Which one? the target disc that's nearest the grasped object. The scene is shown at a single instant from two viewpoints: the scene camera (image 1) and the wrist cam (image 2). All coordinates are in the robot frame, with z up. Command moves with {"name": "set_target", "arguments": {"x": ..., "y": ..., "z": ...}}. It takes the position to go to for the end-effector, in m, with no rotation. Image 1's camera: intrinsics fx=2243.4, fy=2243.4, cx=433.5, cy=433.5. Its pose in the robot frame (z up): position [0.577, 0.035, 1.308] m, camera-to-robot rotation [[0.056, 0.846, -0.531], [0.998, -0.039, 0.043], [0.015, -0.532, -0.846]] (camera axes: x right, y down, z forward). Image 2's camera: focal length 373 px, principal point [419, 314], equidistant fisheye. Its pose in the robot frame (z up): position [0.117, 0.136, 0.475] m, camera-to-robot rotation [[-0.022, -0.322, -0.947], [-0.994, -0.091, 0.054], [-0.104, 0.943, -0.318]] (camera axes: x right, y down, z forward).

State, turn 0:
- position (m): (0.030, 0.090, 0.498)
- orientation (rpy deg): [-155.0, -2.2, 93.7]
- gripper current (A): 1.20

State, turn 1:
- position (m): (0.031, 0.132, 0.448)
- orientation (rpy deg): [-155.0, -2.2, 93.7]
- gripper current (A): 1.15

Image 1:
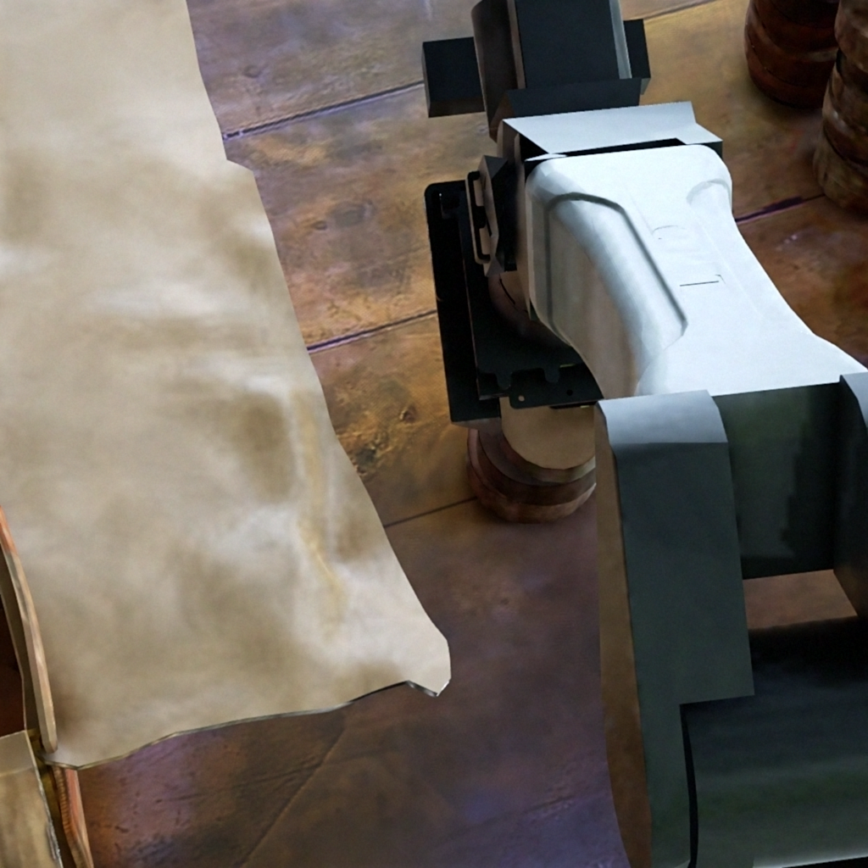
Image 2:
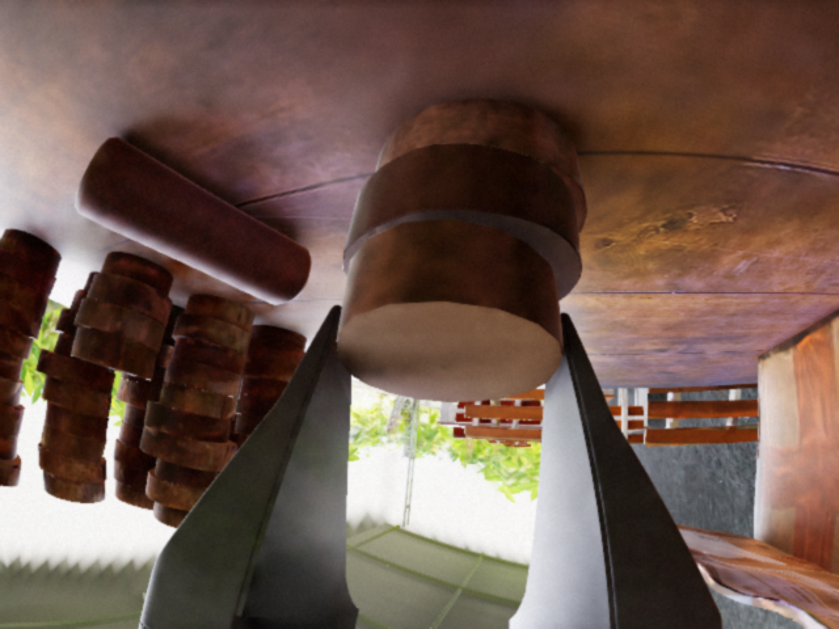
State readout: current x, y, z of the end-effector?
(0.031, 0.132, 0.448)

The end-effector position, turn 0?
(0.030, 0.090, 0.498)

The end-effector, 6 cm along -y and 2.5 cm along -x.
{"name": "set_target", "arguments": {"x": 0.006, "y": 0.072, "z": 0.448}}

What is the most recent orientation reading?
[-155.0, -2.2, 93.7]
